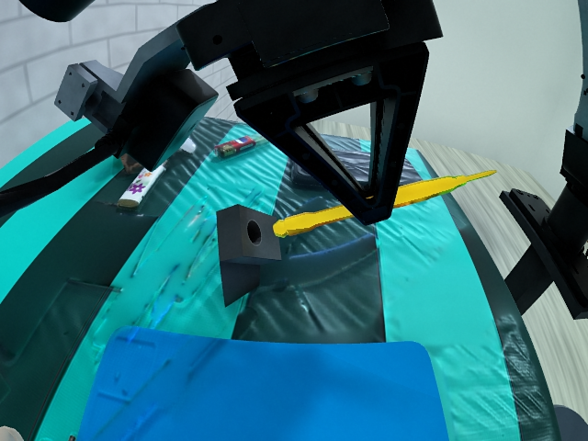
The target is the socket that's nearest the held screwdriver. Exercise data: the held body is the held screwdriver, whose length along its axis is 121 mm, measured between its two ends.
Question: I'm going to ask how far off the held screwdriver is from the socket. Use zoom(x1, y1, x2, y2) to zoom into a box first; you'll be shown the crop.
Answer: zoom(220, 180, 350, 310)
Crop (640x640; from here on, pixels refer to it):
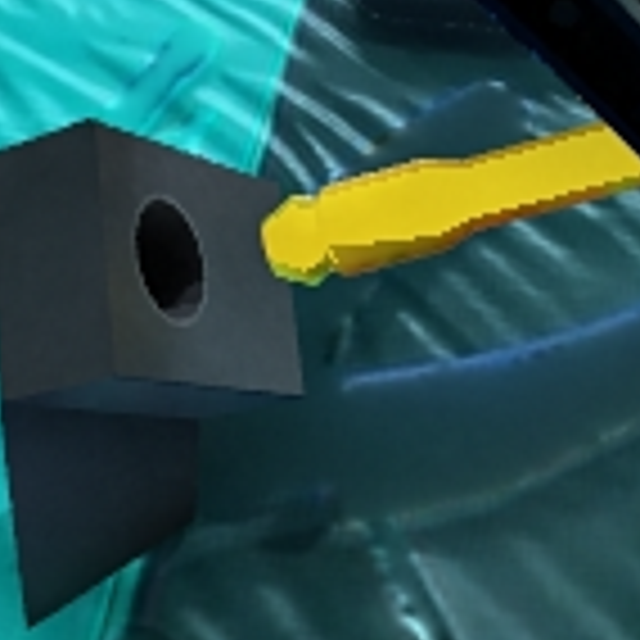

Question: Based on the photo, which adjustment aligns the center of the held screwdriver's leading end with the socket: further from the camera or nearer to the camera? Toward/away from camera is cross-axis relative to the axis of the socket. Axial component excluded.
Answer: nearer

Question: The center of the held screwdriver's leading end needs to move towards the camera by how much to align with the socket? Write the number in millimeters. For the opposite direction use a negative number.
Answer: 4.4

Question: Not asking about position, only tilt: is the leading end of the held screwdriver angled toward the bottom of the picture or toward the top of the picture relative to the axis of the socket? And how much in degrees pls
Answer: 0°

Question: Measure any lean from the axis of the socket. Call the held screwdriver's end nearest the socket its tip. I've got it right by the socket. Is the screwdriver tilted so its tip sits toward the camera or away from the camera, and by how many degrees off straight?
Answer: Tip toward the camera, 14°
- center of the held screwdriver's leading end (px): [272, 248]
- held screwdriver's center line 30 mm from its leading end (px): [552, 173]
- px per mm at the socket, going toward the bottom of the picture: 9.6
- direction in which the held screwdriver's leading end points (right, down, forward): [-0.95, 0.25, 0.20]
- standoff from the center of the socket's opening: 9.6 mm
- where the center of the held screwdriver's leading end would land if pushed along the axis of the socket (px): [196, 268]
